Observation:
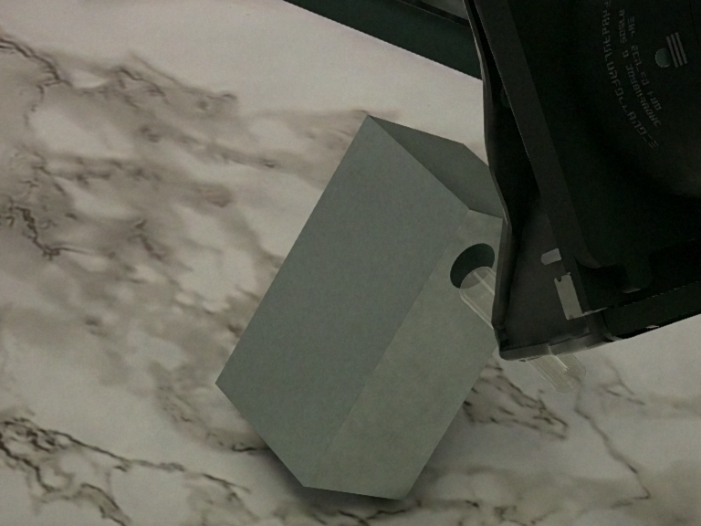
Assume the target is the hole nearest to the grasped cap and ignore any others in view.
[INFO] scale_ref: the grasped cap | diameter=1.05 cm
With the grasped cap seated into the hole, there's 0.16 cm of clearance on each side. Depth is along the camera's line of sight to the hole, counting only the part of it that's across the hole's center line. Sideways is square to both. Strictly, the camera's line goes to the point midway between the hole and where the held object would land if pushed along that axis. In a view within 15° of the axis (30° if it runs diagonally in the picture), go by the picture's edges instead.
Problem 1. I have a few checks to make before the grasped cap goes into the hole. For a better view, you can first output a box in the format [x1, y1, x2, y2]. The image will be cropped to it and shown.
[400, 210, 540, 350]
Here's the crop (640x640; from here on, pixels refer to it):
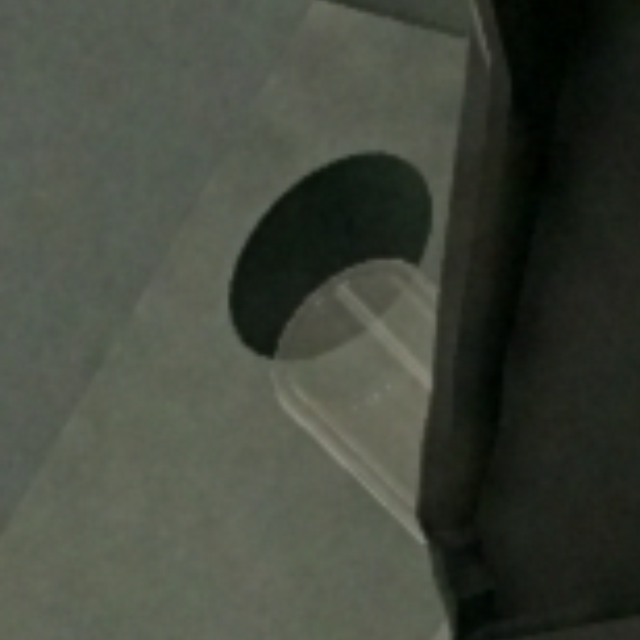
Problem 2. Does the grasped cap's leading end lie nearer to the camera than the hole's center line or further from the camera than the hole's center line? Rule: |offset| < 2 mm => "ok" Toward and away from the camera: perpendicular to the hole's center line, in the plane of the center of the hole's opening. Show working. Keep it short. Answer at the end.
Leading end at (350, 337), hole at (330, 257)
Gap along the axis ≈ 9.1 mm
Pushed straight in, it lands at (258, 248)
Its miss has a component of 58.1 px nearer to the camera
Scale that way ≈ 11.5 px/mm
Offset = 58.1 / 11.5 = 5.1 mm
Answer: nearer
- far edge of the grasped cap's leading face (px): (393, 377)
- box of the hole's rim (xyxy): [228, 152, 432, 360]
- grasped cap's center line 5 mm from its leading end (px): (401, 388)
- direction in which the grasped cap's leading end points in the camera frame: [-0.52, -0.55, 0.65]
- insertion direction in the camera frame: [-0.53, -0.53, 0.66]
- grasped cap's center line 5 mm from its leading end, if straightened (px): (402, 386)
